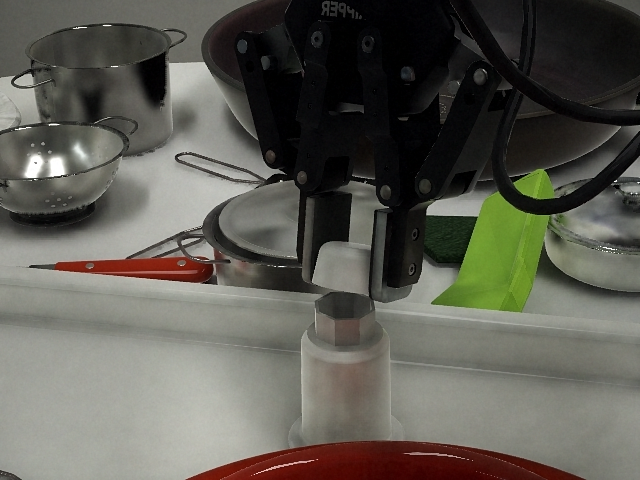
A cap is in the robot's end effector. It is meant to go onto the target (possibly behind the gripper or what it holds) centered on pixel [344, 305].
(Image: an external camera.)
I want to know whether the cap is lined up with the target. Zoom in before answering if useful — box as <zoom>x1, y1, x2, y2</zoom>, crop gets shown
<zoom>280, 220, 410, 350</zoom>
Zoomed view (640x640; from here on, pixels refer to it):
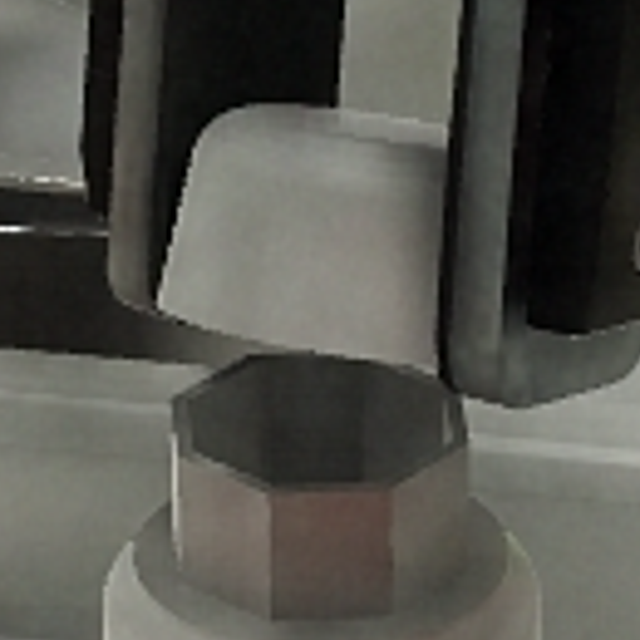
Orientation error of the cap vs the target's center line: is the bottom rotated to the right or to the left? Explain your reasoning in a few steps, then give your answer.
Bottom at (346, 330)
10 mm back along its center line: (364, 212)
If it were straight, that would be at (345, 224)
The difference has a component of 18.9 px to the right
At about 12.04 px/mm, that's 18.9 / 12.04 = 1.6 mm
Its rear end leans asin(1.6 / 10) = 9° that way, so its bottom points to the left
Final answer: Left
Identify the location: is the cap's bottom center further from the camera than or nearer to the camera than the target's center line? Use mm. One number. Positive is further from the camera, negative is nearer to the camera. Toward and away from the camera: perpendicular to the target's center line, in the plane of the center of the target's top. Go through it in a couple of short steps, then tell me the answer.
Bottom at (346, 330), target at (318, 420)
Gap along the axis ≈ 9.6 mm
Pushed straight on, it lands at (347, 431)
Its miss has a component of 11.7 px nearer to the camera
Scale that way ≈ 5.72 px/mm
Offset = 11.7 / 5.72 = 2.0 mm
Final answer: -2.0
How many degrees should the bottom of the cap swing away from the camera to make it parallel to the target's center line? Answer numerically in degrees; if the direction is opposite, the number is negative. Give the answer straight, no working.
20
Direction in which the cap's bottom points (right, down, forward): [-0.14, 0.98, 0.10]
